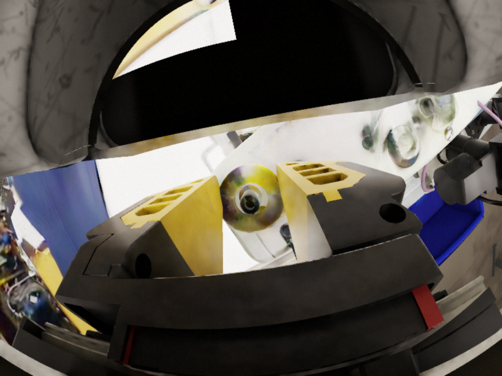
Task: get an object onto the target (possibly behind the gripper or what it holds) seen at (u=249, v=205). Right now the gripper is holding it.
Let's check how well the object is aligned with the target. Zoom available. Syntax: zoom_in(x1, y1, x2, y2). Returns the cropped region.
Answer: zoom_in(190, 150, 290, 250)
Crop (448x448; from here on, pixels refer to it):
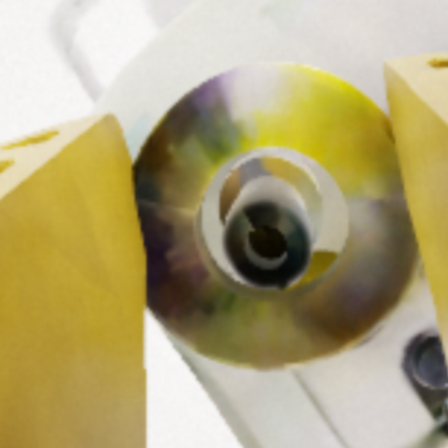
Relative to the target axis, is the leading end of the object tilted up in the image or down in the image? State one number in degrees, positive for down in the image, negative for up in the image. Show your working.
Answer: Leading end at (271, 215)
10 mm back along its center line: (266, 234)
If it were straight, that would be at (268, 232)
The difference has a component of 2.6 px down in the image
At about 8.91 px/mm, that's 2.6 / 8.91 = 0.3 mm
Its back end leans asin(0.3 / 10) = 2° that way, so its leading end points up in the image
So: -2
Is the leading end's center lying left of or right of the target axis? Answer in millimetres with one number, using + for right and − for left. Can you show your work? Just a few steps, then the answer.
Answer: Leading end at (271, 215), target at (267, 247)
Gap along the axis ≈ 1.9 mm
Pushed straight on, it lands at (271, 212)
Its miss has a component of 4.5 px right
Scale that way ≈ 8.18 px/mm
Offset = 4.5 / 8.18 = 0.6 mm
So: 0.6
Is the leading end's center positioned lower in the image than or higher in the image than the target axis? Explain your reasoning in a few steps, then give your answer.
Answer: Leading end at (271, 215), target at (267, 247)
Gap along the axis ≈ 1.9 mm
Pushed straight on, it lands at (271, 212)
Its miss has a component of 34.6 px up in the image
Scale that way ≈ 8.02 px/mm
Offset = 34.6 / 8.02 = 4.3 mm
So: Higher
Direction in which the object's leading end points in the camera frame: [0.05, -0.16, 0.99]
